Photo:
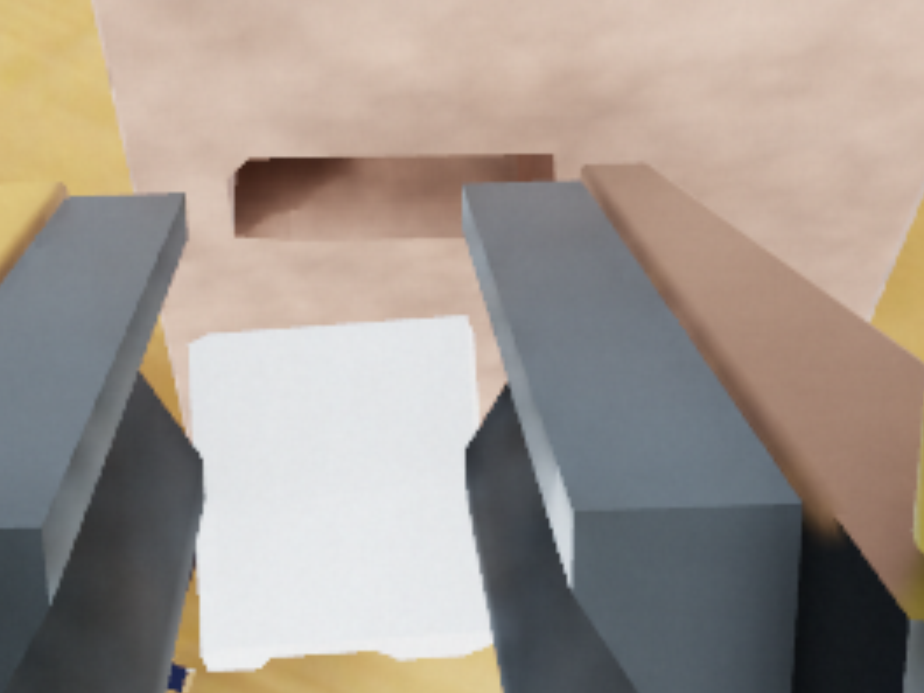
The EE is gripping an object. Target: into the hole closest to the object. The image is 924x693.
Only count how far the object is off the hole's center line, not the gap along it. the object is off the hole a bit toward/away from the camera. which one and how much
toward, 6 mm

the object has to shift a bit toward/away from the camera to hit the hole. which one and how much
away, 6 mm

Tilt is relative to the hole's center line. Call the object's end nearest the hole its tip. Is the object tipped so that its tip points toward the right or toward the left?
Its tip points toward the left.

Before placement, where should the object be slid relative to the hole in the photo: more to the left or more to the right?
It should be slid more to the right.

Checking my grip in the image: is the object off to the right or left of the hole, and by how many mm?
Left, 4 mm

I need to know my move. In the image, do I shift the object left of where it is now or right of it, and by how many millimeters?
Right of it, 4 mm

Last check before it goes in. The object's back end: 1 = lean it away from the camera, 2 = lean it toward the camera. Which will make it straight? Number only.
2
